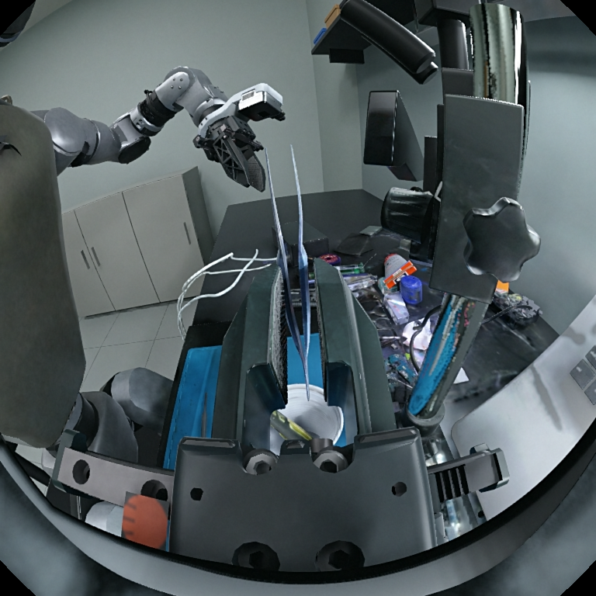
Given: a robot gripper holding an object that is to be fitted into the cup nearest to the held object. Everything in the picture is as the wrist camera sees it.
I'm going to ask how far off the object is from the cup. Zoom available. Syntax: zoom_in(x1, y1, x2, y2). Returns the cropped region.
zoom_in(210, 330, 420, 540)
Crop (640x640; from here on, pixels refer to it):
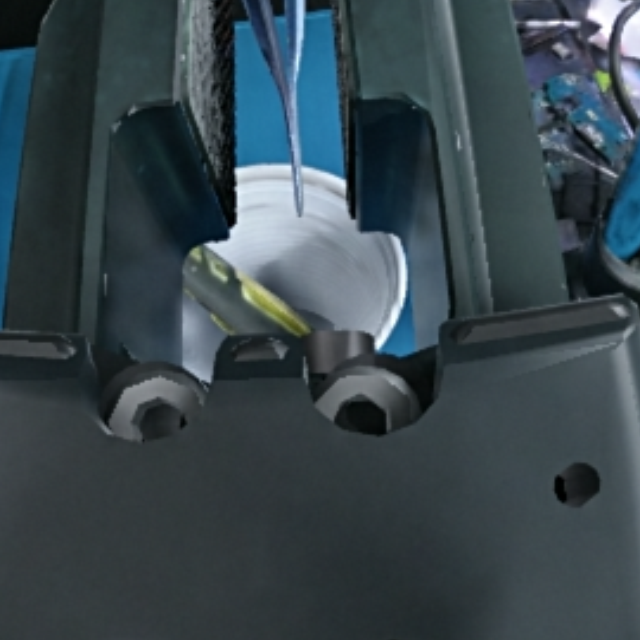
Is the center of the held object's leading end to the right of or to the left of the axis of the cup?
right
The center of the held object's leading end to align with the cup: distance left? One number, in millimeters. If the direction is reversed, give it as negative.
10
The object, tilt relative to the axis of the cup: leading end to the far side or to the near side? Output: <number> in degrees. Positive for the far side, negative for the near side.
4
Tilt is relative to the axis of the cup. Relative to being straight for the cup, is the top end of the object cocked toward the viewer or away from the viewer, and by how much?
Toward the viewer, 4°
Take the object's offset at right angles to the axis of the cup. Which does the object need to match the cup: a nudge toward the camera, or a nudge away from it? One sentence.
It needs a nudge away from the camera.
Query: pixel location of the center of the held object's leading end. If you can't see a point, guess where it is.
(300, 201)
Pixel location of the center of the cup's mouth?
(264, 271)
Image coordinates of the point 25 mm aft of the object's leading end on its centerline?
(292, 131)
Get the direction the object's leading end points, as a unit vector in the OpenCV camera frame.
[0.09, 0.78, 0.62]
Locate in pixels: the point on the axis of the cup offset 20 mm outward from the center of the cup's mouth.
(255, 229)
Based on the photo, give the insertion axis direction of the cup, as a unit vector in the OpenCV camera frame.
[0.09, 0.82, 0.56]
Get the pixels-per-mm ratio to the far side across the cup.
3.4
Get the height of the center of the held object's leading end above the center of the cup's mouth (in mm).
42
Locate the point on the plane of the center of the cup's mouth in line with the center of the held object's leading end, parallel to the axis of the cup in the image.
(311, 297)
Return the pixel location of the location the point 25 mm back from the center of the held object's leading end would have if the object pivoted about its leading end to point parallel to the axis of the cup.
(291, 123)
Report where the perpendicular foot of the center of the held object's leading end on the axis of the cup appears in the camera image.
(245, 173)
